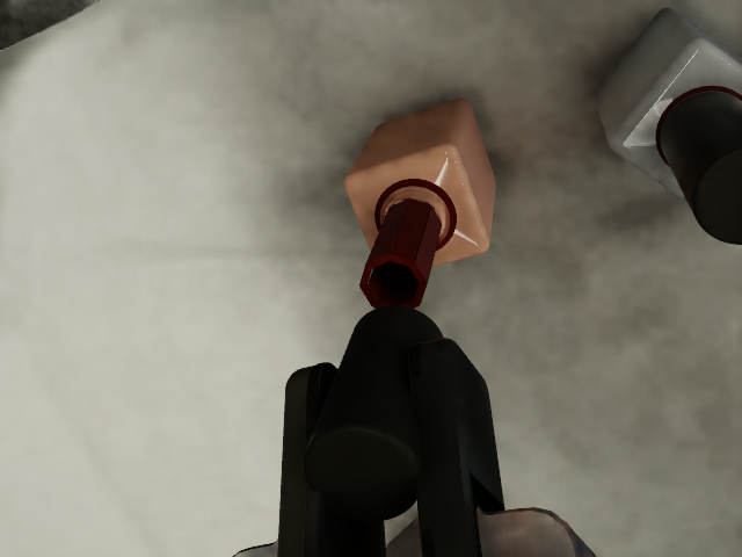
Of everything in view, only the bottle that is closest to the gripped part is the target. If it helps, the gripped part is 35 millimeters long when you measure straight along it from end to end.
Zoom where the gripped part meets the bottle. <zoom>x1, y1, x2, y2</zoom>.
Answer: <zoom>200, 160, 570, 530</zoom>
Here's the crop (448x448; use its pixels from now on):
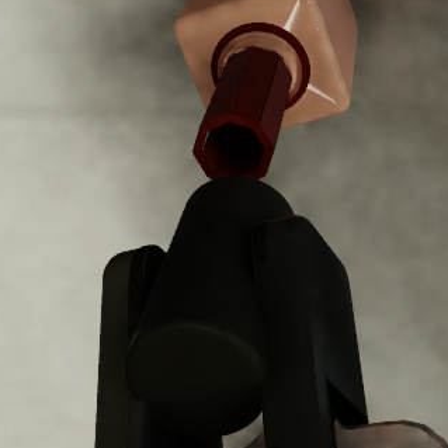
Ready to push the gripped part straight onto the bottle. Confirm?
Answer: Not yet. Move the gripped part 4.2 mm left and 5.9 mm toward the camera. Then slide it straight on.
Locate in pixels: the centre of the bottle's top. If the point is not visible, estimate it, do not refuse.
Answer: [233, 150]
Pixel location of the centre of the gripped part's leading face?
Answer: [239, 225]
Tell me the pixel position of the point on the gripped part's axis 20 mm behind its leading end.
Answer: [216, 306]
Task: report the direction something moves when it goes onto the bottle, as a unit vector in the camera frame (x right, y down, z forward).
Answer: [0.18, -0.45, 0.87]
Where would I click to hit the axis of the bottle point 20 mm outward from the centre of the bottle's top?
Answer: [210, 218]
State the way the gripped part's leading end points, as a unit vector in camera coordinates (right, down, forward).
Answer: [0.18, -0.44, 0.88]
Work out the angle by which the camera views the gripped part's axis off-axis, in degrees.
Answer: 32
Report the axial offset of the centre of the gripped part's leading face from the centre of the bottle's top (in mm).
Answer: 10.5
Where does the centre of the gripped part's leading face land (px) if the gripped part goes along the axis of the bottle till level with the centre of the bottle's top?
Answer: [249, 190]
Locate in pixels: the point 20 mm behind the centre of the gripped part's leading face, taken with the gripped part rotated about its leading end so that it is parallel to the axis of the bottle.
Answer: [216, 308]
